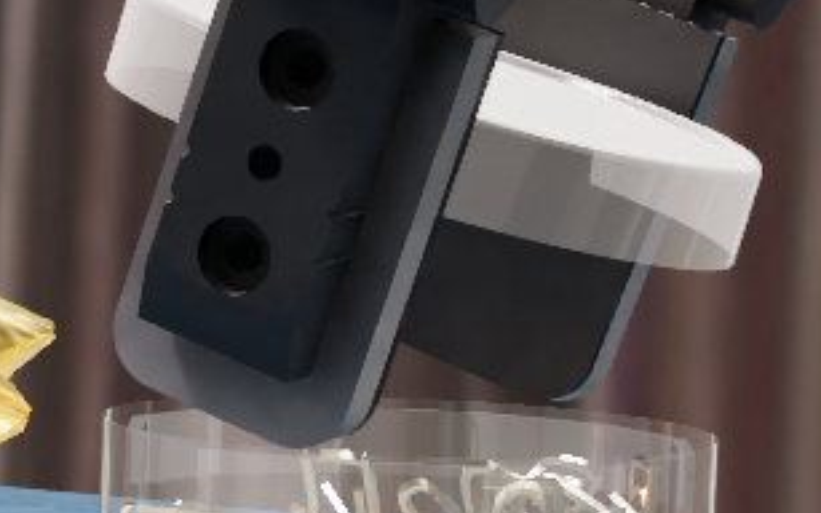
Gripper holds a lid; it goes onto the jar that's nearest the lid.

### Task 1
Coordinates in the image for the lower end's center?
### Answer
(420, 165)

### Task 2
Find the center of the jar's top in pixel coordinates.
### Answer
(410, 435)

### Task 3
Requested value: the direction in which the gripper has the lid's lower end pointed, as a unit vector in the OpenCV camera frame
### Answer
[-0.29, 0.94, 0.18]

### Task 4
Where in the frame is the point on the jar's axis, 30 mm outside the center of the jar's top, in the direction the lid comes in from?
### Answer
(425, 93)

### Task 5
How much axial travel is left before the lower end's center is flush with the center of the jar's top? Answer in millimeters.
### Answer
23.7 mm

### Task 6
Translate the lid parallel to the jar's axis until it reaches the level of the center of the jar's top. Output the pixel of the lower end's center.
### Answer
(409, 435)

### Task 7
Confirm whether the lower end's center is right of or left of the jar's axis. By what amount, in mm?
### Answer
Left, 0.1 mm

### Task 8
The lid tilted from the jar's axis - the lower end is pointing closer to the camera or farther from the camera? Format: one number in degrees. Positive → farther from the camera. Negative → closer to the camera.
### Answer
+4

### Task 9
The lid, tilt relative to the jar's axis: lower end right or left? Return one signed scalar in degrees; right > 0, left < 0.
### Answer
-14

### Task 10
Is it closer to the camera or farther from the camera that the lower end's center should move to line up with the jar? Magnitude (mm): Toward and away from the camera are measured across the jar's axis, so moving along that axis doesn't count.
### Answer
Unclear from this view: probably between 8.0 mm closer and 2.0 mm farther. A closer look or another angle would help.
